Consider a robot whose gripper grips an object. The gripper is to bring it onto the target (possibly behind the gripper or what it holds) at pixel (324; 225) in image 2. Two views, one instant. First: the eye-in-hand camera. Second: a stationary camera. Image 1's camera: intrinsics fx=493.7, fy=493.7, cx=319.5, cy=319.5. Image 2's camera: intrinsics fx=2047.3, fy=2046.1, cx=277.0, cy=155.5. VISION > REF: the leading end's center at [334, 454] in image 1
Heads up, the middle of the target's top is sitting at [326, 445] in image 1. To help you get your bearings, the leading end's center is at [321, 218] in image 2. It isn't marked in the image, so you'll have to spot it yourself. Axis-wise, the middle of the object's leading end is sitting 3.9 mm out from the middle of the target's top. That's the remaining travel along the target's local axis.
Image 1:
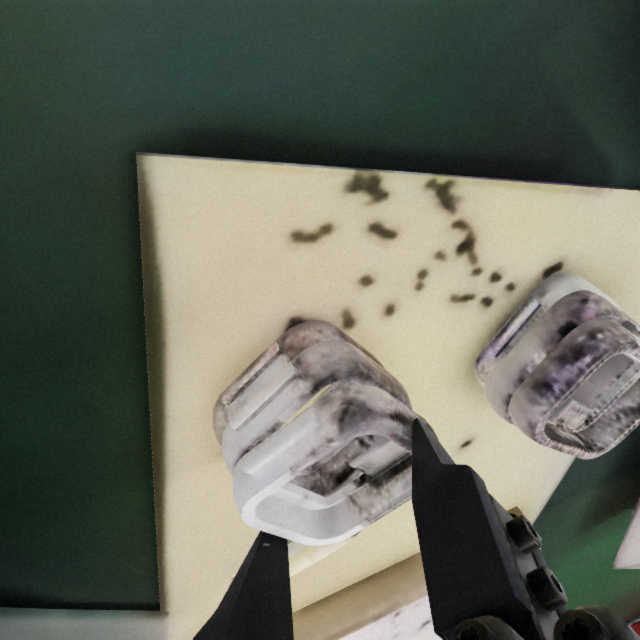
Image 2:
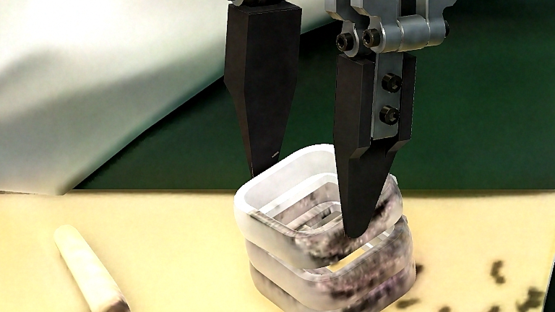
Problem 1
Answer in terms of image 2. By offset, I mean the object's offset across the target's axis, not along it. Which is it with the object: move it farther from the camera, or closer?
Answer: Move it farther from the camera, 1 mm.

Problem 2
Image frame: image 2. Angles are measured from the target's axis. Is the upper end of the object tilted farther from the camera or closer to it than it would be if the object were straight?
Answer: farther

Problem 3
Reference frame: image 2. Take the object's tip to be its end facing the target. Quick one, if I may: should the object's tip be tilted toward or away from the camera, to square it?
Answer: Away

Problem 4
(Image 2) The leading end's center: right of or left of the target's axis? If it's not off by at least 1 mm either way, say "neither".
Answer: neither

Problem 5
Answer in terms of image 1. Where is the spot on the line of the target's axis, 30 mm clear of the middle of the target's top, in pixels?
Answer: [369, 541]

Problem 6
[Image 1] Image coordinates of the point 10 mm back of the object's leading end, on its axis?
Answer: [343, 487]

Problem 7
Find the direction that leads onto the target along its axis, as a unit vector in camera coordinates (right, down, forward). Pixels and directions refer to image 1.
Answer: [-0.32, -0.55, 0.77]

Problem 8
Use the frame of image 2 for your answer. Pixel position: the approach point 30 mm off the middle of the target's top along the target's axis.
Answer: [306, 153]

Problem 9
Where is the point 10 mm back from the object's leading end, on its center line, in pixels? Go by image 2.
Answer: [312, 193]

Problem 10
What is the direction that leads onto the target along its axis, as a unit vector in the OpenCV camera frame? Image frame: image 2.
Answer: [0.20, 0.77, 0.60]

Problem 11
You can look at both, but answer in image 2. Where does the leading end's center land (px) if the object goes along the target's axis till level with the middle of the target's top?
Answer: [323, 227]

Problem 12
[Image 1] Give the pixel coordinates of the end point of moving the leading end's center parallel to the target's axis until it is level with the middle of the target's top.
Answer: [329, 444]

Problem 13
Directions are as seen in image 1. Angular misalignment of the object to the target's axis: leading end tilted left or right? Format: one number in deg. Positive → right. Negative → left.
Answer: 7.2

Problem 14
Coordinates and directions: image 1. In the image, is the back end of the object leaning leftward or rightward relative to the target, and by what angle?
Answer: Leftward, 7.2°

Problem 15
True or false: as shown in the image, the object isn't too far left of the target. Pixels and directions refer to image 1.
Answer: True

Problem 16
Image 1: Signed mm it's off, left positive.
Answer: -1 mm
